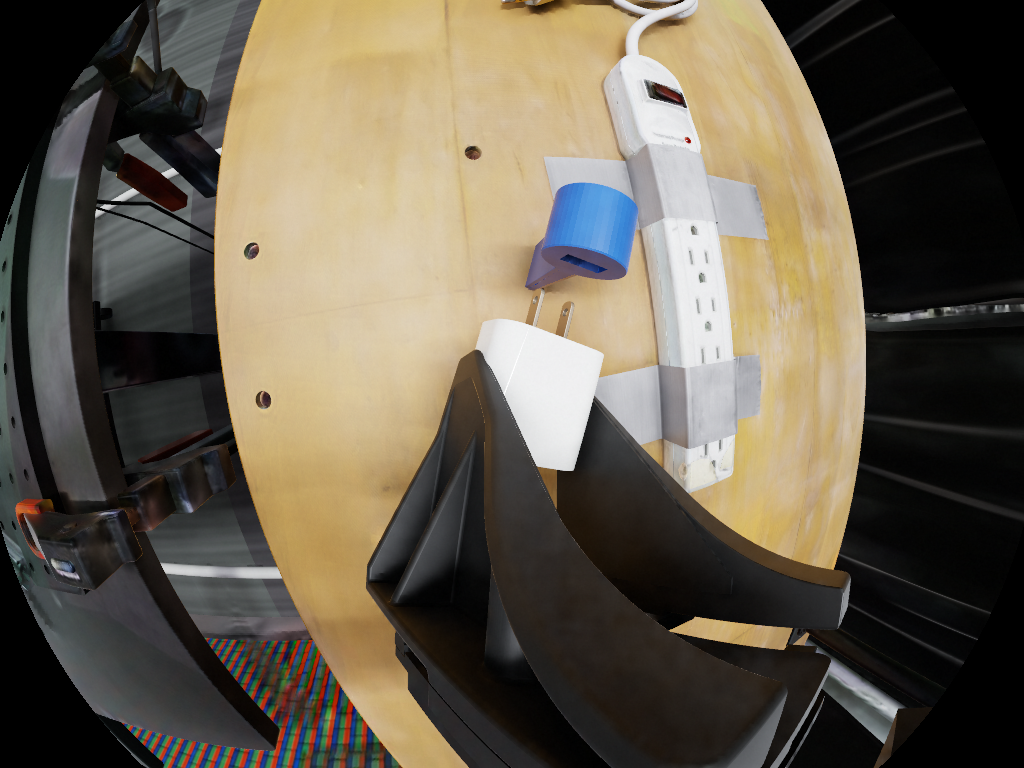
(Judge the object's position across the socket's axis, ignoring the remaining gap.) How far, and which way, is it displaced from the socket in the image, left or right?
7 mm left
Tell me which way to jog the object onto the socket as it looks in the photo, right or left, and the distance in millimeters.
Right, 7 millimeters
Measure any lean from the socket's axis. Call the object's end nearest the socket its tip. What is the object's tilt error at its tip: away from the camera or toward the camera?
The tip is off by 4° away from the camera.
